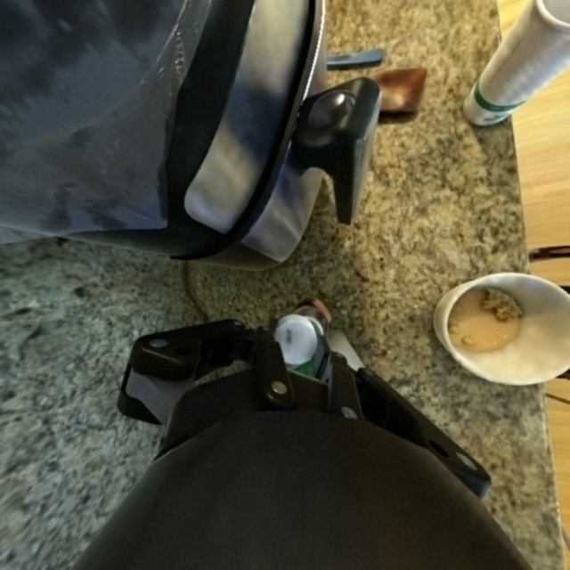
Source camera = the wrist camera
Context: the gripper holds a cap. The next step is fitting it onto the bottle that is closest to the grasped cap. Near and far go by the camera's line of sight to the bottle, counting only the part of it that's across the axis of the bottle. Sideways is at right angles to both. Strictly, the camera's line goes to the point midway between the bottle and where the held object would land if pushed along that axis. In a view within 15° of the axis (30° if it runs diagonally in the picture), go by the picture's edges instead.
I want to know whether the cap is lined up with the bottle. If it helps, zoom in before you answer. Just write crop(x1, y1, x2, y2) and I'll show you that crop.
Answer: crop(260, 270, 360, 370)
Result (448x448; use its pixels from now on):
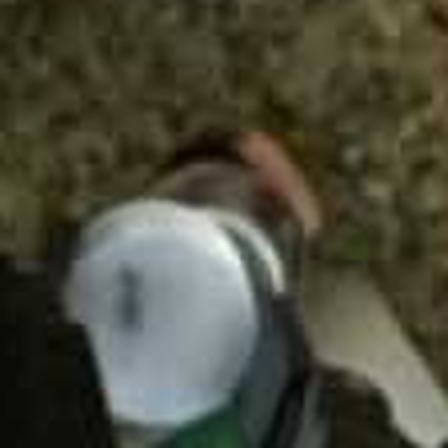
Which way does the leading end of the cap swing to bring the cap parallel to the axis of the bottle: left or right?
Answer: Right
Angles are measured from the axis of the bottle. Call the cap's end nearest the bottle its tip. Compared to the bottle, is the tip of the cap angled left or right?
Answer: Left.
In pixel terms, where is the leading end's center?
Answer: (151, 293)
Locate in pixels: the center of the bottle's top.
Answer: (199, 299)
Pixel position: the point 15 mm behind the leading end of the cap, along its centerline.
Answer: (154, 320)
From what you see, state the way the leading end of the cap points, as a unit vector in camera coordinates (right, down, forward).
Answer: [0.02, -0.06, 1.00]
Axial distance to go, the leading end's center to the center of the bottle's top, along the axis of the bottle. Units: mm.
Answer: Hard to tell at this size: probably 0 to 16 mm. A closer look would help.
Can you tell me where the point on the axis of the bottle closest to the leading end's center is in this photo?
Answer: (193, 313)
